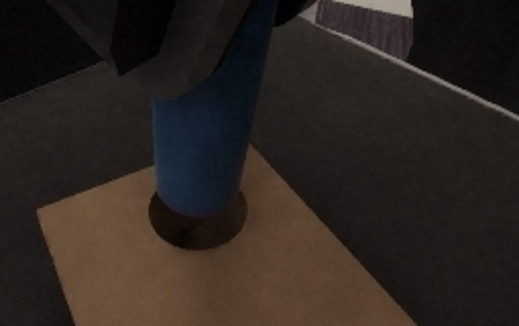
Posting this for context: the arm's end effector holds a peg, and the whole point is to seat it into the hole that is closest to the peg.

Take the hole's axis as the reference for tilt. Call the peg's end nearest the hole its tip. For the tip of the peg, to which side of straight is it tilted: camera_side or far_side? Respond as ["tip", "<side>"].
["tip", "far_side"]
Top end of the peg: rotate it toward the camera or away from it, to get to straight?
Away
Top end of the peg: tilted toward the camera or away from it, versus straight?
Toward
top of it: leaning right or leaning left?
right
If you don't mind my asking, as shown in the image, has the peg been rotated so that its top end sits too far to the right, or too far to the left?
Its top end sits 4° too far to the right.
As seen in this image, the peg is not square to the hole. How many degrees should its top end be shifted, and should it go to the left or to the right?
4 degrees, to the left
